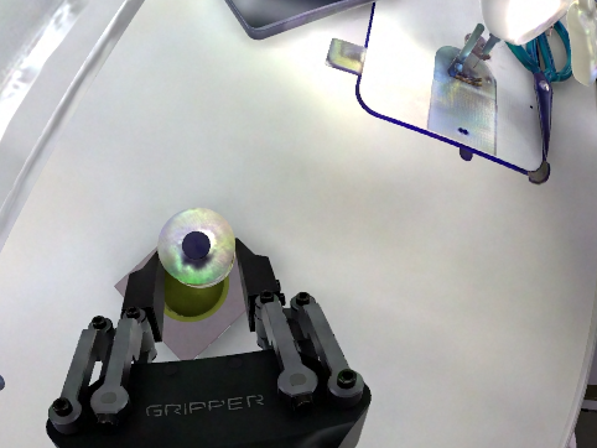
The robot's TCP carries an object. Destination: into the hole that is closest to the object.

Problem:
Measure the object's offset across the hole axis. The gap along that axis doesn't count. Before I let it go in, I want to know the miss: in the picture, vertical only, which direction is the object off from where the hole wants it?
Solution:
Up

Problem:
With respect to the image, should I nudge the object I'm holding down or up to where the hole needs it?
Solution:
down

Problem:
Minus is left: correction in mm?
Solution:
-10 mm

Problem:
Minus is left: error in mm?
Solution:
10 mm

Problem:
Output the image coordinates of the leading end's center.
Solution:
(200, 254)

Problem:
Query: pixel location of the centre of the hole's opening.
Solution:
(189, 282)

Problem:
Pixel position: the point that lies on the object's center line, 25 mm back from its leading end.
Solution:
(196, 246)

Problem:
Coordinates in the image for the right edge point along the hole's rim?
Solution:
(223, 281)

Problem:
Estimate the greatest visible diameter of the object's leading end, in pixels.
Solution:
69 px

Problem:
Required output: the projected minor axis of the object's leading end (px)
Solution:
66 px

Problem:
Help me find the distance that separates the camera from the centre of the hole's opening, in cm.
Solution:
24.2 cm

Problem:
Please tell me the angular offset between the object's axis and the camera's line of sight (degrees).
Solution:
10.0°

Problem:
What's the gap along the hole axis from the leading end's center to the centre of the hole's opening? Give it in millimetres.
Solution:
Hard to tell from nearly end-on: about 2 to 28 mm. A look from the side would help.

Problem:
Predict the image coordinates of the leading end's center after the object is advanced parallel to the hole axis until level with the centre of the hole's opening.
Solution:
(204, 260)
